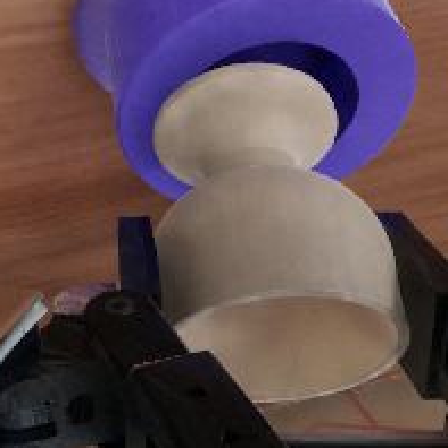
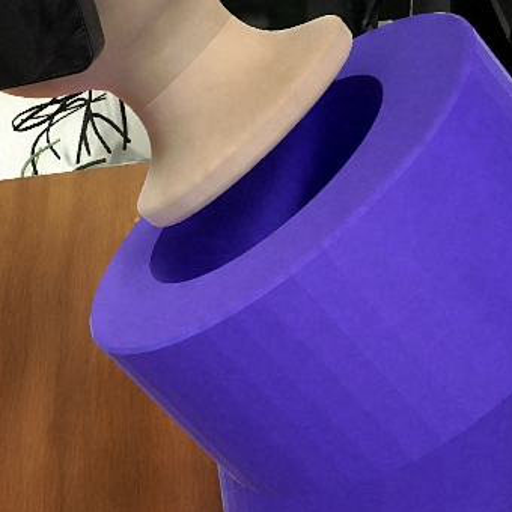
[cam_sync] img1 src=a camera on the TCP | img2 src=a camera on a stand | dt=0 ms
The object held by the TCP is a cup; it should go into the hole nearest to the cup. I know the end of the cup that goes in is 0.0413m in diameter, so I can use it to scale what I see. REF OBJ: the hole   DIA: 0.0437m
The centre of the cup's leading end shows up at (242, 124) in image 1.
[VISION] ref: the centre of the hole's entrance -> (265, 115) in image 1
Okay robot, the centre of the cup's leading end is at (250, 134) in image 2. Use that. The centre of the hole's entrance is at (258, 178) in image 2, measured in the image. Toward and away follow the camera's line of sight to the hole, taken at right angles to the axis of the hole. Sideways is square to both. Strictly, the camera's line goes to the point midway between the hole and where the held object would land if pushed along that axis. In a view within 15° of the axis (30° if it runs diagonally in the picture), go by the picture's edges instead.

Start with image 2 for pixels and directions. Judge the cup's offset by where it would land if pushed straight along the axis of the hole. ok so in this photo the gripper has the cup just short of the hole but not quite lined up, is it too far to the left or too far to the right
too far to the right
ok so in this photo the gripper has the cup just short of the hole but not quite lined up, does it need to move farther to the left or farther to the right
farther to the left
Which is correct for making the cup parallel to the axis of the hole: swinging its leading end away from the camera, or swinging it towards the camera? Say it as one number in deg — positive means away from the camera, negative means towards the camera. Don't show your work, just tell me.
6
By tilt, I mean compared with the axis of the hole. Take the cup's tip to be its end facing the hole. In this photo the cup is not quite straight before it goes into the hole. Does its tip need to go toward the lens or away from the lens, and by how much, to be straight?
Away from the lens, 6°
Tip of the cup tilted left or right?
Right
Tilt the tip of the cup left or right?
Left
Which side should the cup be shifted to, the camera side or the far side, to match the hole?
The camera side, 5.9 mm.
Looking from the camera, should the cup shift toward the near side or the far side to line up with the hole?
Near side
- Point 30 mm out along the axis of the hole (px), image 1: (298, 211)
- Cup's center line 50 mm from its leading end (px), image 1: (273, 317)
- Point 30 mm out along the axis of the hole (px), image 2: (126, 30)
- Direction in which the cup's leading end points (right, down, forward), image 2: [0.72, 0.67, 0.16]
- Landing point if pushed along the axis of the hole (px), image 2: (268, 154)
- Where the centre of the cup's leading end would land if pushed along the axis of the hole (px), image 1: (238, 112)
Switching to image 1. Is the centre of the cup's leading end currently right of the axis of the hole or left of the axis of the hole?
Left
